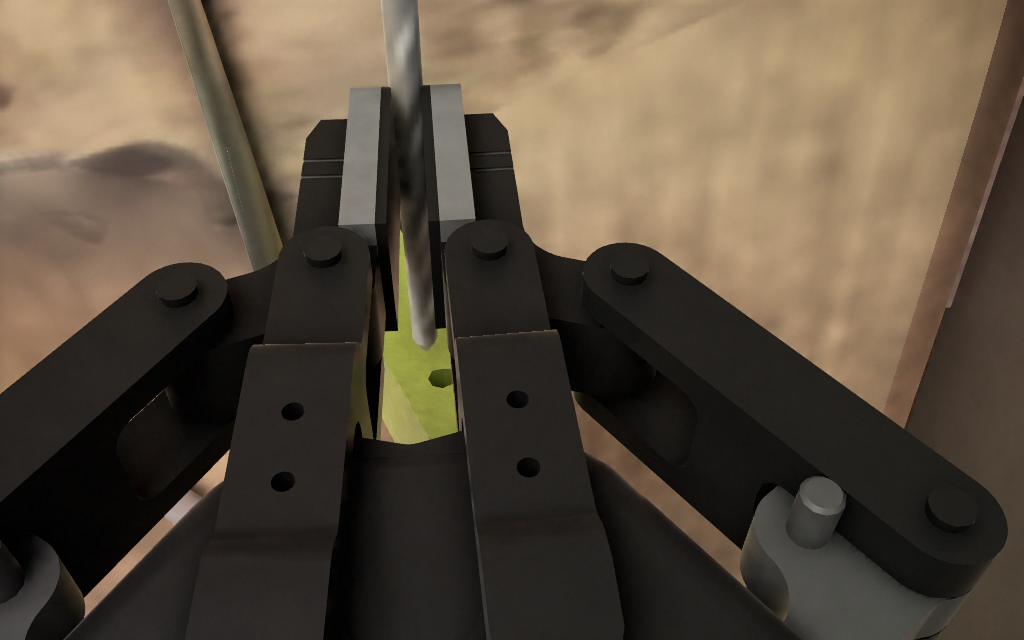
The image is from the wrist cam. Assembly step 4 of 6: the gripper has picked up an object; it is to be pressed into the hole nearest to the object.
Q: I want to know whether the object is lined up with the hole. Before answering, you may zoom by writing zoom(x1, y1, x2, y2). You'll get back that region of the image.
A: zoom(320, 260, 510, 450)
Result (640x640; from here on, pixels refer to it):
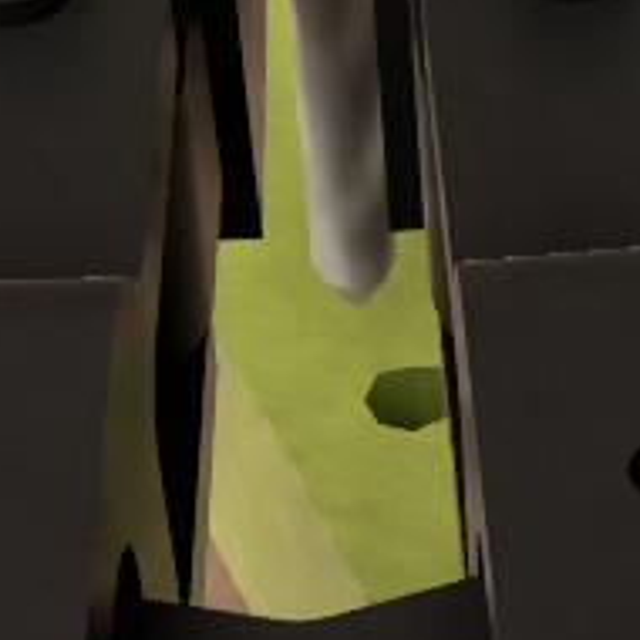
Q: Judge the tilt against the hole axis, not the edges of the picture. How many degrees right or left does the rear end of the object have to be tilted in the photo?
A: 5° left.
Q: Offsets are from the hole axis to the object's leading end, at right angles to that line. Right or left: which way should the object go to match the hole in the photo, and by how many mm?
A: Right, 2 mm
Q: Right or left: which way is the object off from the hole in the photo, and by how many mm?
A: Left, 2 mm
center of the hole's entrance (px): (412, 395)
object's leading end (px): (357, 294)
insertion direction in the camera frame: [0.08, 0.71, 0.70]
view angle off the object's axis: 44°
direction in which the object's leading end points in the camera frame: [-0.01, 0.72, 0.70]
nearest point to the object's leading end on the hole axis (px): (392, 291)
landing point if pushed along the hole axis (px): (378, 398)
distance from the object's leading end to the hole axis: 2 mm
